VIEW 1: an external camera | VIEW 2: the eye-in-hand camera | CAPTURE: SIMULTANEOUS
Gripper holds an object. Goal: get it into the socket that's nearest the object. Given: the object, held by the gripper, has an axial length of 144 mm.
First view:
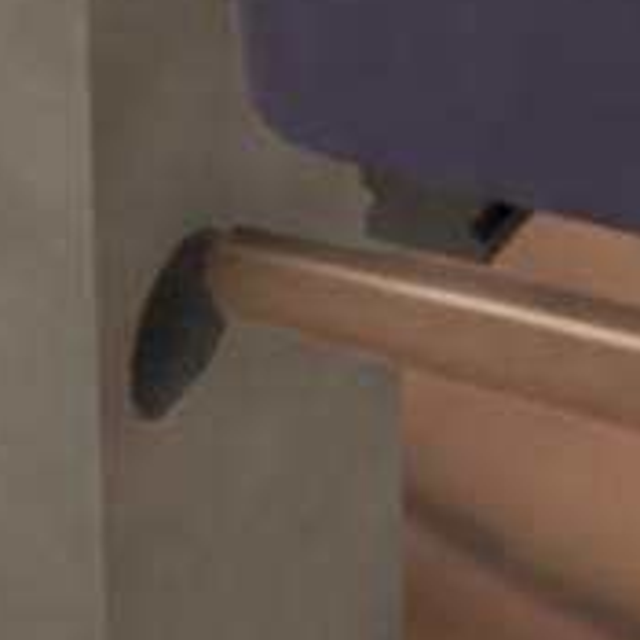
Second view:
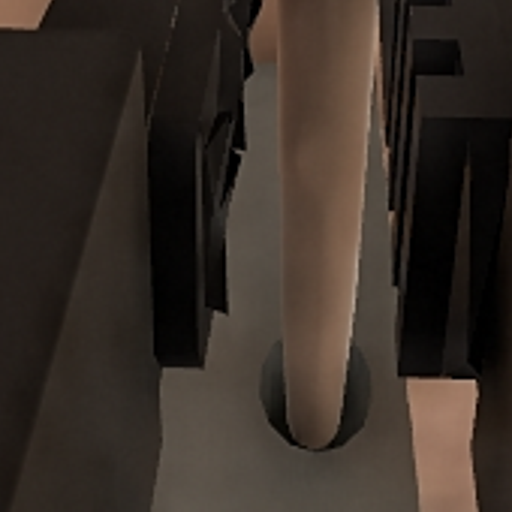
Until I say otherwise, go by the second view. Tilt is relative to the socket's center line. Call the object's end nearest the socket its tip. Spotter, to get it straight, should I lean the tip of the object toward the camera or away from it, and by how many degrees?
Toward the camera, 7°
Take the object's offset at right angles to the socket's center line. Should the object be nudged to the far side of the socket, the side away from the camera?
Yes
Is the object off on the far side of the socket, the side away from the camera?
No
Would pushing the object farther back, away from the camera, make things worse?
No
